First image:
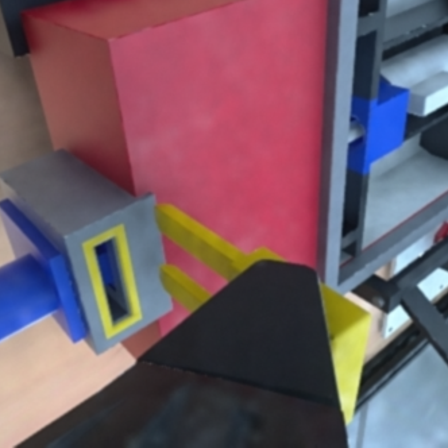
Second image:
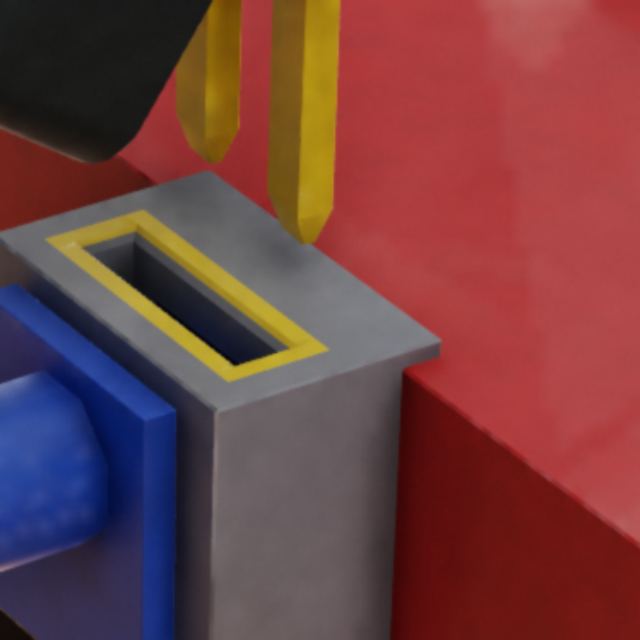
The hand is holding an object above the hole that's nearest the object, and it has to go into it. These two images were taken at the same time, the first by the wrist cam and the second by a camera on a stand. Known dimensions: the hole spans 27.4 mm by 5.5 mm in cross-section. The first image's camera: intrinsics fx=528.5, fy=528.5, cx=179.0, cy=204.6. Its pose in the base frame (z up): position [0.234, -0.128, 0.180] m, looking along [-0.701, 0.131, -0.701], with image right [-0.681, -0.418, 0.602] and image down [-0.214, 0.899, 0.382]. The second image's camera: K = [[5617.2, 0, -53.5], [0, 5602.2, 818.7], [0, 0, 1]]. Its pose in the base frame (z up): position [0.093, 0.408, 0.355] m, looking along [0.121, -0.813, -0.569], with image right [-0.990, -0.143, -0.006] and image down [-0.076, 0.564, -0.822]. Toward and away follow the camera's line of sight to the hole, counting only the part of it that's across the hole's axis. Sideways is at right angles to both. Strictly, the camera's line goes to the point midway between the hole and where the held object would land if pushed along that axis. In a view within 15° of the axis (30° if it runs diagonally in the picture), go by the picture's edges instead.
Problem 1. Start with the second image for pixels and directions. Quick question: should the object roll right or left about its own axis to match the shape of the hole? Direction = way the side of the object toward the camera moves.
Right

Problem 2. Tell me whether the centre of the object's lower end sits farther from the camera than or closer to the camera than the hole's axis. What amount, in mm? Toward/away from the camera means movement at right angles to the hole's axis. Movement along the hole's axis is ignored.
14.7 mm farther

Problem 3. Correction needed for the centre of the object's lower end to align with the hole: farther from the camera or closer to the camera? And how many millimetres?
14.7 mm closer

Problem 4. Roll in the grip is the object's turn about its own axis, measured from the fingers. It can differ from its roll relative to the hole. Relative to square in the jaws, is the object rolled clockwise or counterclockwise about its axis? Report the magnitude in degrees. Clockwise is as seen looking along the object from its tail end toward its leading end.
5.4 deg clockwise
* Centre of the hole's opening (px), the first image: (114, 284)
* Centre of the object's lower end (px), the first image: (158, 242)
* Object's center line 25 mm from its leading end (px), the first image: (219, 288)
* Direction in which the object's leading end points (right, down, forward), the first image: [-0.60, -0.39, 0.70]
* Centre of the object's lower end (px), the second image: (251, 195)
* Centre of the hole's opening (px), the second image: (184, 293)
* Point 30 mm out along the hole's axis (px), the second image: (190, 23)
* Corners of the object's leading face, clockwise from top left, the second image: (183, 147), (204, 141), (322, 244), (300, 249)
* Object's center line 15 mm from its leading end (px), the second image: (255, 63)
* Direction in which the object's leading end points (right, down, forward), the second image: [0.01, 0.82, 0.57]
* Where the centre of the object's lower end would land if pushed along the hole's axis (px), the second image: (251, 224)
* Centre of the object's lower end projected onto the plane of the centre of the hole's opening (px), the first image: (151, 237)
